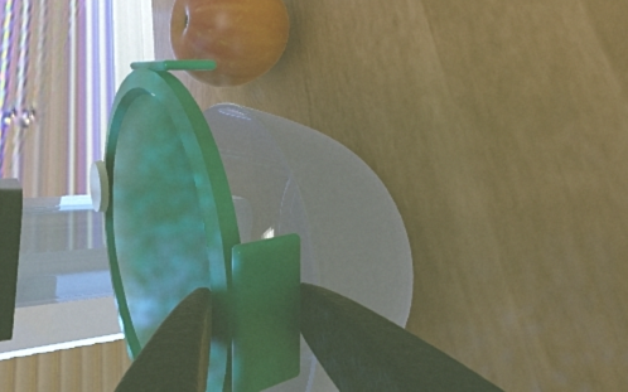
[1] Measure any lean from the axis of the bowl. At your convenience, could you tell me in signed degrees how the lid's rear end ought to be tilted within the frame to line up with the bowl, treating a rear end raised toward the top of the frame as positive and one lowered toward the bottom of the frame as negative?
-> +6°
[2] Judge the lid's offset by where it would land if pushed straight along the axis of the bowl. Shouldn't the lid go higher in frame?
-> No
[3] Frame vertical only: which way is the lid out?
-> Toward the top
